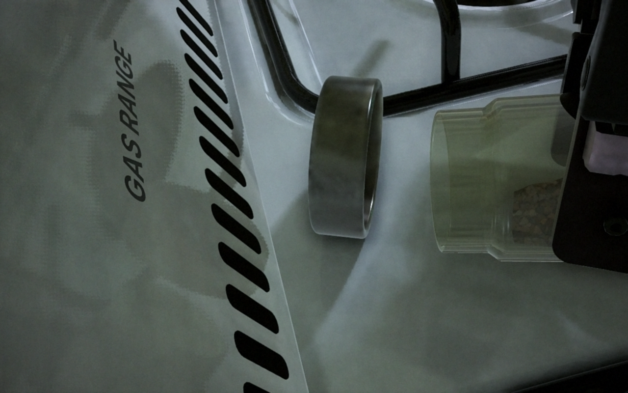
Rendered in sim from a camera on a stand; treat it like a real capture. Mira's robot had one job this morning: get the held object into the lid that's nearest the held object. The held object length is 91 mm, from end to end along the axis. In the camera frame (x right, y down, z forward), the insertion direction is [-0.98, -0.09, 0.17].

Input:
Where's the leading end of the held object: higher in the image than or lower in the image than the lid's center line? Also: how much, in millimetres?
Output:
lower, 4.3 mm
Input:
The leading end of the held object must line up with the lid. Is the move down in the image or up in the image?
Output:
up
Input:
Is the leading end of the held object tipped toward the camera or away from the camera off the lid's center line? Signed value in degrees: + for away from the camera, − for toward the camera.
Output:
8.6
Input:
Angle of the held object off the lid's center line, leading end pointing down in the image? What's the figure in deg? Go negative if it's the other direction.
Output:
7.2
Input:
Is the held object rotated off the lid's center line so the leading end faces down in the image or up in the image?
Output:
down
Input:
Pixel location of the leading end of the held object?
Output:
(440, 181)
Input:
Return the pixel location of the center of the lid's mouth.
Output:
(373, 159)
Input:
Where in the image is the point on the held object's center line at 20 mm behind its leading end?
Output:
(518, 178)
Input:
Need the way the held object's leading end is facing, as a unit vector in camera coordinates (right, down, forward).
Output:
[-0.95, 0.03, 0.32]
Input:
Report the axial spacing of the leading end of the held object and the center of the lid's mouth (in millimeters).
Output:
18.5 mm
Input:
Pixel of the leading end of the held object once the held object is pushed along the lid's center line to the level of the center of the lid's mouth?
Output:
(372, 175)
